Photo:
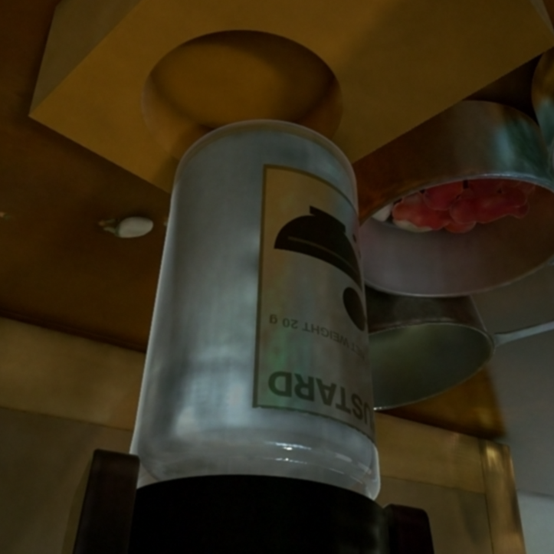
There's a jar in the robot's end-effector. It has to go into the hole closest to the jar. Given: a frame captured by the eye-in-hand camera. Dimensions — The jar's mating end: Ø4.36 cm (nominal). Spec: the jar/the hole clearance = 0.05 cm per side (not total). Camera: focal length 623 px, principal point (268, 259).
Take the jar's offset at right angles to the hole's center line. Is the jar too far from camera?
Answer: Yes

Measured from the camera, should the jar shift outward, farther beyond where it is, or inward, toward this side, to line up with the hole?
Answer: Inward

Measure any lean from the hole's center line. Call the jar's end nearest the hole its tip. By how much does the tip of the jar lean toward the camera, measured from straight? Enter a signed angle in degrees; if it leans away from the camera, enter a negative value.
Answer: -6°

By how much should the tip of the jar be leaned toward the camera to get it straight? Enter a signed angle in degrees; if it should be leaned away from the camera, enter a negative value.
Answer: 6°

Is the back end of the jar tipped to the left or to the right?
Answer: left

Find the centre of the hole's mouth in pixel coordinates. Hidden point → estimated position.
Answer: (242, 113)

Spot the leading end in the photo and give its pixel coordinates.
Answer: (265, 185)

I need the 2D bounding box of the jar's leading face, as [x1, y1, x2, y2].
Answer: [177, 115, 354, 240]

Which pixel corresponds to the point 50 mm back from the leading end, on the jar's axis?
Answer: (257, 370)

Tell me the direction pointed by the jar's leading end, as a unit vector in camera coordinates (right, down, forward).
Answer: [0.03, -0.80, 0.60]

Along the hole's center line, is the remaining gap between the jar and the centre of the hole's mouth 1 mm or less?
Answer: No

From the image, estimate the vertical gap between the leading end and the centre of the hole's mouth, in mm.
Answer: 6 mm

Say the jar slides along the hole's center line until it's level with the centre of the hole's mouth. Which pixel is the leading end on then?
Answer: (265, 166)

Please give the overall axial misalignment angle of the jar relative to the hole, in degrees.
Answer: 6 degrees
